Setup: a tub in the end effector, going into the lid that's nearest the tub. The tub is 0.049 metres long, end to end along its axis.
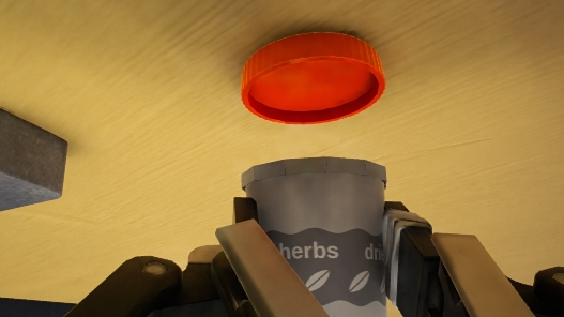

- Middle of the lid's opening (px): (312, 94)
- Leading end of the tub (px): (312, 174)
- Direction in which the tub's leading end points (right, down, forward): [0.01, -0.95, 0.33]

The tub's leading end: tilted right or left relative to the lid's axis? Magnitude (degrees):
Right, 2°

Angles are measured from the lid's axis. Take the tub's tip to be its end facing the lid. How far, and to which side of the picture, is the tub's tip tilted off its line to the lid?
2° to the right

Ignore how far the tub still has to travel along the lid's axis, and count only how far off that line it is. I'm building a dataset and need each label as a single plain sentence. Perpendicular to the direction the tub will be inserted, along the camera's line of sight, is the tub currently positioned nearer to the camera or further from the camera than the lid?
It is positioned nearer to the camera.

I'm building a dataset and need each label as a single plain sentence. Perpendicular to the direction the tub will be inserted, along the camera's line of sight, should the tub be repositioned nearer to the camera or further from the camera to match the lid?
It should be repositioned further from the camera.

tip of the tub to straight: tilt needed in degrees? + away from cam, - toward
+7°
